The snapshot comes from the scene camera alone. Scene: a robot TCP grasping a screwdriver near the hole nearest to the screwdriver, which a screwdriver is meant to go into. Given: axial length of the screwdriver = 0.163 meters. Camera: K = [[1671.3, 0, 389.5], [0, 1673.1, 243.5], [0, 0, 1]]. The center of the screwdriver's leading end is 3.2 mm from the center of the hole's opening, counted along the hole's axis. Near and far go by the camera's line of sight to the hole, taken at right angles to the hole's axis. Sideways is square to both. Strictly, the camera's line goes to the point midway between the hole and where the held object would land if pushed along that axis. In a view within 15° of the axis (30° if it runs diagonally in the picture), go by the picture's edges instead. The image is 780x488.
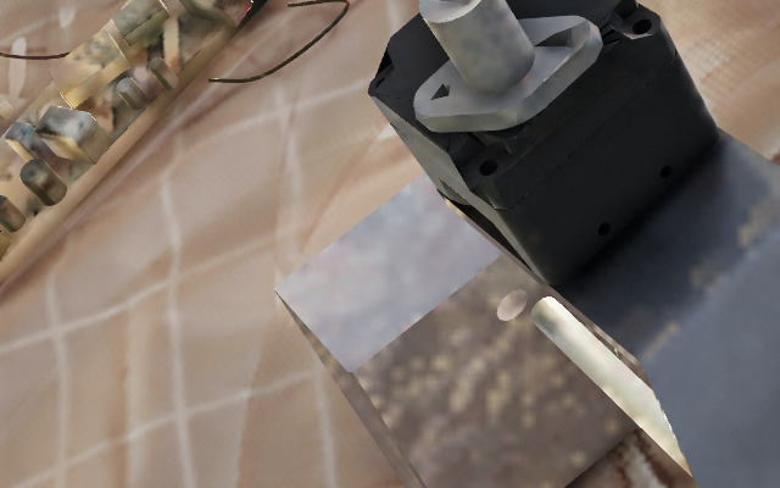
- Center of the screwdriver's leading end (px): [543, 310]

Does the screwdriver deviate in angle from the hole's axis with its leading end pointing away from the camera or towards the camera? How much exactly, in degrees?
Away, 1.8 degrees

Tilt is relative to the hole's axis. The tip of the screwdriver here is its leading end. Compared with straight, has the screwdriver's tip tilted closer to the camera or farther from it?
Farther from the camera.
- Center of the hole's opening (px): [512, 305]

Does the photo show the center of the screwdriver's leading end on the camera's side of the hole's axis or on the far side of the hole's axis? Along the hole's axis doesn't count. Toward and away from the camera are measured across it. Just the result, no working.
Far side

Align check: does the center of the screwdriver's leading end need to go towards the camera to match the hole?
Yes
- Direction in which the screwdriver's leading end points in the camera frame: [-0.52, -0.48, 0.71]

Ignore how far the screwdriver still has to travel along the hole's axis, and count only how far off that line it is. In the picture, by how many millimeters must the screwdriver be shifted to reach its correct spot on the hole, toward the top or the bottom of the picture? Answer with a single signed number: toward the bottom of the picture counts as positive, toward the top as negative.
+3.3 mm

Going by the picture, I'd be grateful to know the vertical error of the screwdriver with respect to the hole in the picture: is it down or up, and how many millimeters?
Up, 3.3 mm

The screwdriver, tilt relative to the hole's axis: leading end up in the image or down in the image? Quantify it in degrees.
Down, 1.1 degrees
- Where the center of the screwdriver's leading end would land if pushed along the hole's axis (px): [533, 301]
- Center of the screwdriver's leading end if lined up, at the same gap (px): [521, 314]
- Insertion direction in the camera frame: [-0.52, -0.51, 0.68]
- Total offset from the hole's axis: 5.2 mm
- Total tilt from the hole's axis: 2.1 degrees
